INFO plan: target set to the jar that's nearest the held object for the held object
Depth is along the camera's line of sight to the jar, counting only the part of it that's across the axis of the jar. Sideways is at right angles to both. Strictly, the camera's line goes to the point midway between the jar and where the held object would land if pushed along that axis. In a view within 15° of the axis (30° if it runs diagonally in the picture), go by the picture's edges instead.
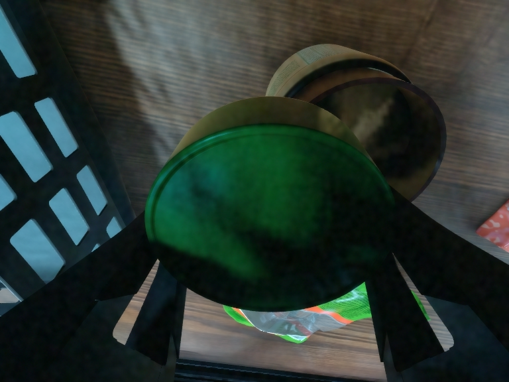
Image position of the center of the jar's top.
(355, 165)
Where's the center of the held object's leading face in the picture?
(267, 198)
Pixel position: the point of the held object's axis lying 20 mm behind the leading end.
(267, 241)
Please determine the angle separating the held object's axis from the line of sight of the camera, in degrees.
35 degrees
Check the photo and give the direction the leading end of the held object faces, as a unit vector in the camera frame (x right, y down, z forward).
[0.05, -0.56, 0.83]
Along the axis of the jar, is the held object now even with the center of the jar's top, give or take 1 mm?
No
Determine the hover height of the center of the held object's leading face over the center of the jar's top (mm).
12.6 mm
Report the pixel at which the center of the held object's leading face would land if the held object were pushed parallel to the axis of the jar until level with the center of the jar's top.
(267, 178)
